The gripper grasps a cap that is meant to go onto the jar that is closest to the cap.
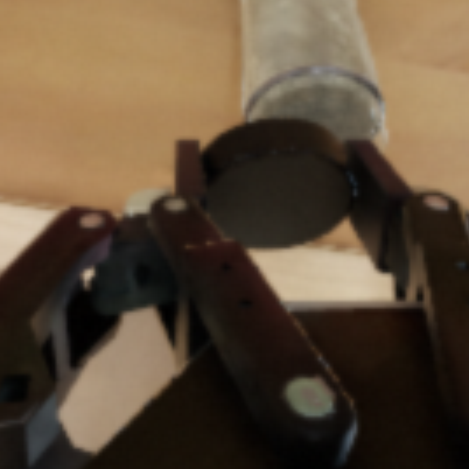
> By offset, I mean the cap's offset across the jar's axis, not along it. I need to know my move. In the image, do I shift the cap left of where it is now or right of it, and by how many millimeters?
Right of it, 14.4 mm

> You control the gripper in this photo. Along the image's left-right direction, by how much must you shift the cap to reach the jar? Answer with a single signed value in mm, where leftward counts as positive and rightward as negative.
-14.4 mm

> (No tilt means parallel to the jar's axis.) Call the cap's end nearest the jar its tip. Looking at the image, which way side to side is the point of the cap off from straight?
Left

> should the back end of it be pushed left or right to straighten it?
left

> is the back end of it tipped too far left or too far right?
right
